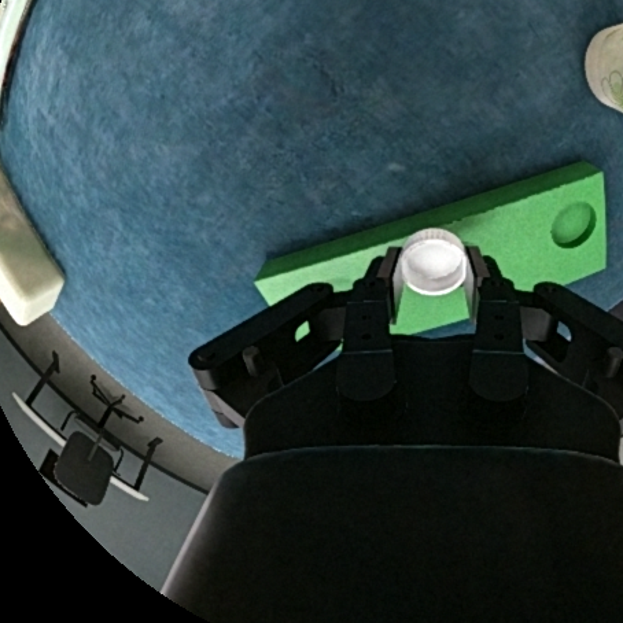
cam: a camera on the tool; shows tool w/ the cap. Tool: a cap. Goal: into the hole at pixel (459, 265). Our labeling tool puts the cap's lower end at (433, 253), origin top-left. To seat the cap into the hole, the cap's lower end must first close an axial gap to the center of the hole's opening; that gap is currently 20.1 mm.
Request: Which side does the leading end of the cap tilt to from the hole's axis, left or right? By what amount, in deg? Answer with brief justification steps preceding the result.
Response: Leading end at (433, 253)
10 mm back along its center line: (433, 265)
If it were straight, that would be at (435, 264)
The difference has a component of 2.1 px left
At about 2.09 px/mm, that's 2.1 / 2.09 = 1.0 mm
Its tail end leans asin(1.0 / 10) = 6° that way, so its leading end points right
Answer: 6° right

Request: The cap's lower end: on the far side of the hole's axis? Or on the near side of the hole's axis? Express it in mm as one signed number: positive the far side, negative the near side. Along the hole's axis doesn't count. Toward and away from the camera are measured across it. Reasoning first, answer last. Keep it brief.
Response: Leading end at (433, 253), hole at (459, 265)
Gap along the axis ≈ 20.1 mm
Pushed straight in, it lands at (430, 234)
Its miss has a component of 37.0 px to the near side
Scale that way ≈ 1.45 px/mm
Offset = 37.0 / 1.45 = 25.5 mm
Answer: -25.5

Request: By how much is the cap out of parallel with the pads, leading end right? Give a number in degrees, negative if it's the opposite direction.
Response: 0

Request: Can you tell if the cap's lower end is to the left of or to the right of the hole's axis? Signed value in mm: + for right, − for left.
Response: -12.1
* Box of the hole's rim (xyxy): [431, 241, 486, 287]
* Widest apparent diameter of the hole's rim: 55 px
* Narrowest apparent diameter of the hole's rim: 44 px
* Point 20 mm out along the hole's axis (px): (465, 285)
